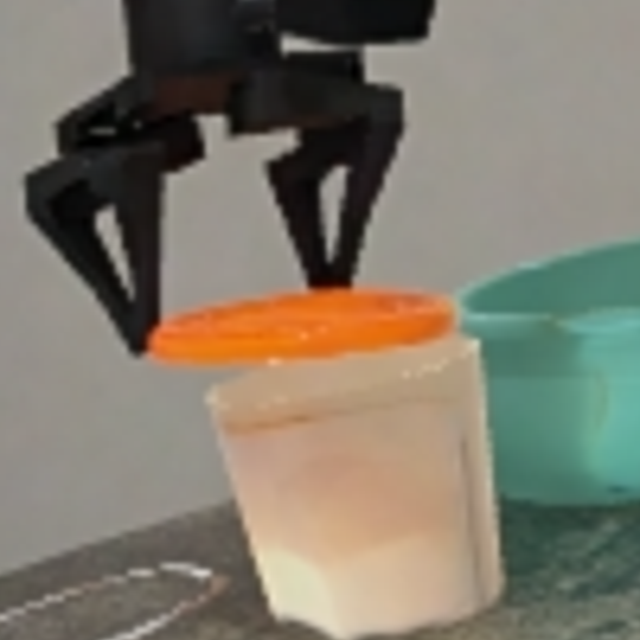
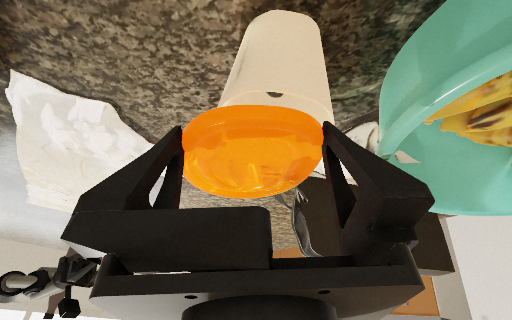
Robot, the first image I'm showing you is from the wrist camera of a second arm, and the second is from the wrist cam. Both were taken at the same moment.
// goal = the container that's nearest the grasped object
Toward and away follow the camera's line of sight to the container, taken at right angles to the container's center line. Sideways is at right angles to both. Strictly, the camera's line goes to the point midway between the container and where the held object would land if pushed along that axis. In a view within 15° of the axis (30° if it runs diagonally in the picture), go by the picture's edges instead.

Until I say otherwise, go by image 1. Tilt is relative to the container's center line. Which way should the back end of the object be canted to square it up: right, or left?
It should be canted left.
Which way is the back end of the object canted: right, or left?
It's canted right.
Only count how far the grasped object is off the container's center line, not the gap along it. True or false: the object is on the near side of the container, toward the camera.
True
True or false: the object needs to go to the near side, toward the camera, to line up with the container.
False
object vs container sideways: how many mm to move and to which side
12.8 mm, right
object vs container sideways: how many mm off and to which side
12.8 mm, left
